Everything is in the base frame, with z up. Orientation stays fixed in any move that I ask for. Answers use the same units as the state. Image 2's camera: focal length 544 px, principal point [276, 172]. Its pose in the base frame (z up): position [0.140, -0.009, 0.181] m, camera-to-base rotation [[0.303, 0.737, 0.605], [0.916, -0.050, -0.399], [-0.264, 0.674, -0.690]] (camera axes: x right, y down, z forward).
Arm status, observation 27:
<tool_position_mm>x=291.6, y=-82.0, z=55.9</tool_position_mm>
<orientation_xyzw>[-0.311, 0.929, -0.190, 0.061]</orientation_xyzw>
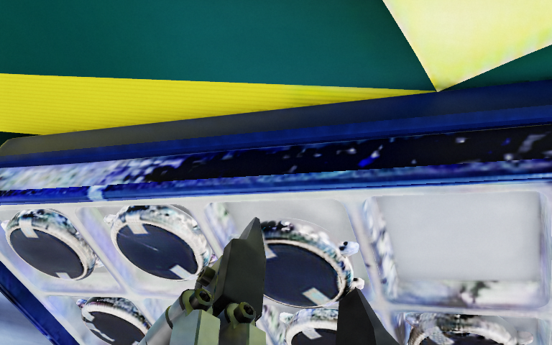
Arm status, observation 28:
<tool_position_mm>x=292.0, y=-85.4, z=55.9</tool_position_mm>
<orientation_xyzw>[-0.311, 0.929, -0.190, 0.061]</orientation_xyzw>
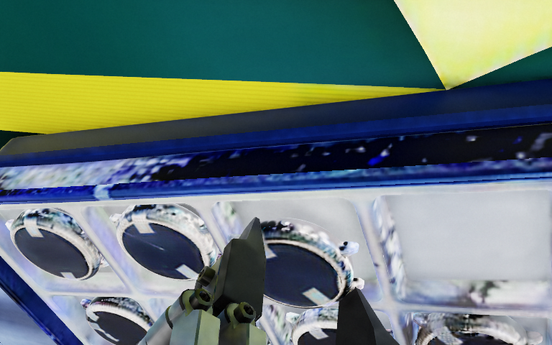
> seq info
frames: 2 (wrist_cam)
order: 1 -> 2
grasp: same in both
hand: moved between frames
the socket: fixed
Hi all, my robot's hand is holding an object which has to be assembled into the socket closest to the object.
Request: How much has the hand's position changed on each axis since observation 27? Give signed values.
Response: x=0.4, y=-3.4, z=0.0

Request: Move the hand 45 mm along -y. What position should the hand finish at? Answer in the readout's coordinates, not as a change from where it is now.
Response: x=292.0, y=-130.4, z=55.9
